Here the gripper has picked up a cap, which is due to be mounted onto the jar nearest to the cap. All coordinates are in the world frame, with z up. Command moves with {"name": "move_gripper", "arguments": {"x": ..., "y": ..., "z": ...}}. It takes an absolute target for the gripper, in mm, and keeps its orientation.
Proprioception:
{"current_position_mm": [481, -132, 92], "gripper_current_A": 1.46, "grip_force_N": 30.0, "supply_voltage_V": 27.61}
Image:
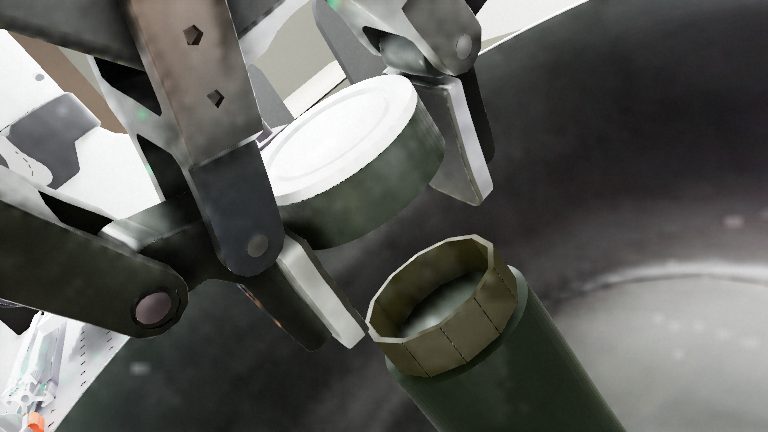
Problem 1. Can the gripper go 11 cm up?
{"name": "move_gripper", "arguments": {"x": 481, "y": -132, "z": 202}}

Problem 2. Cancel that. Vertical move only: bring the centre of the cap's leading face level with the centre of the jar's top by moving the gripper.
{"name": "move_gripper", "arguments": {"x": 481, "y": -132, "z": 63}}
